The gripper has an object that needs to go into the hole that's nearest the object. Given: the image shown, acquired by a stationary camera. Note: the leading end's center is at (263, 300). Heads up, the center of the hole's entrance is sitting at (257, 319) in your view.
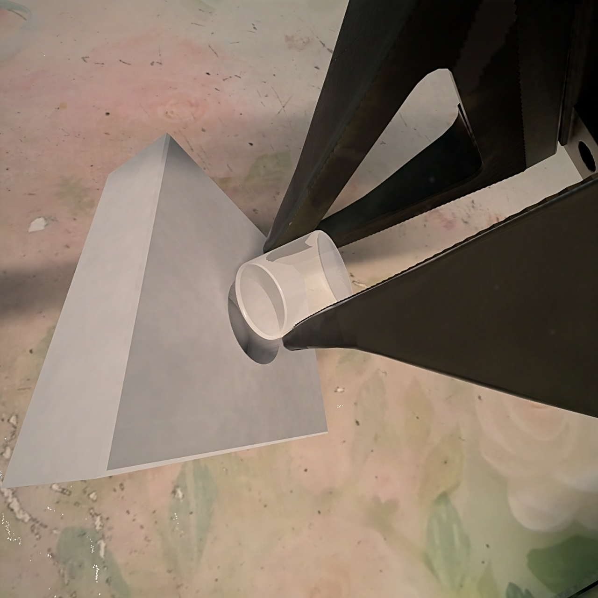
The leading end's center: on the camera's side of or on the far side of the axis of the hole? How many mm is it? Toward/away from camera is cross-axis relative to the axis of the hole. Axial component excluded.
far side, 0.9 mm

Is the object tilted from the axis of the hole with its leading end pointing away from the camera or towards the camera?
away

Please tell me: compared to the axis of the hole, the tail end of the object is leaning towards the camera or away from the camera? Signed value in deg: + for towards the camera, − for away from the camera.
5
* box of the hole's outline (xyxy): [227, 276, 279, 364]
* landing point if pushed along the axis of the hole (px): (253, 303)

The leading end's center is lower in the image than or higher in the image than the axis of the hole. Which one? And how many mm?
higher, 5.1 mm

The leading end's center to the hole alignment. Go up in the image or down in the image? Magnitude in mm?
down, 5.1 mm
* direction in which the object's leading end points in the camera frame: [-0.86, 0.30, 0.42]
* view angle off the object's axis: 58 degrees
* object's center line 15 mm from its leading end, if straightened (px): (306, 284)
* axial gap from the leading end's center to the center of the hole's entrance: 3.7 mm
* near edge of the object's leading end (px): (238, 307)
